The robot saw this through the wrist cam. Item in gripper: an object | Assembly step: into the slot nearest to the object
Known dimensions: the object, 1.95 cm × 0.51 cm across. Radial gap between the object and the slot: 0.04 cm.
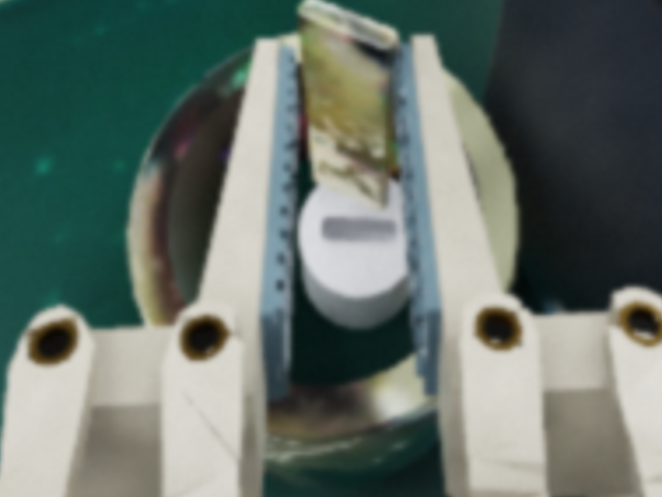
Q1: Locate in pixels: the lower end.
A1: [351, 189]

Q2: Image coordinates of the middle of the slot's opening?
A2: [359, 229]

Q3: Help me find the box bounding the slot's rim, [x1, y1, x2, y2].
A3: [321, 216, 397, 243]

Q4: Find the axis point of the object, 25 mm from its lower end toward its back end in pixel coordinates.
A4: [350, 147]

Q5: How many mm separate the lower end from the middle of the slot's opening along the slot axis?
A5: Hard to tell at this size: roughly 10 to 39 mm. A closer look would settle it.

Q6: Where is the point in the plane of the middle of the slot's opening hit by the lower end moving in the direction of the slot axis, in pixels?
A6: [351, 231]

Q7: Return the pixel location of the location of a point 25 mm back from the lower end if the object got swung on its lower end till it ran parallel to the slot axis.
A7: [350, 146]

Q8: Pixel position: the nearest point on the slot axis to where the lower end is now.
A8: [359, 186]

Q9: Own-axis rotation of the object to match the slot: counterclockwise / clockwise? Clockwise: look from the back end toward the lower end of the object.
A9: Counterclockwise

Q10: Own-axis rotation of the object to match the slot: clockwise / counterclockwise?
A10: Counterclockwise

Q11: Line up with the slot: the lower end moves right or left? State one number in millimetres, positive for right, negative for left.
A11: 2.0

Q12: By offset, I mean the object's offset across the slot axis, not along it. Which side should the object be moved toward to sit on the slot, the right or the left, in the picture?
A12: right

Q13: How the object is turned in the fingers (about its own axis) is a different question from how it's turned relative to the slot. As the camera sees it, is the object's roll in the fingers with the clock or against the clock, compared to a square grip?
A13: with the clock

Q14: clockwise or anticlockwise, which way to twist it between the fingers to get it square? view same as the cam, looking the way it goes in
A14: anticlockwise
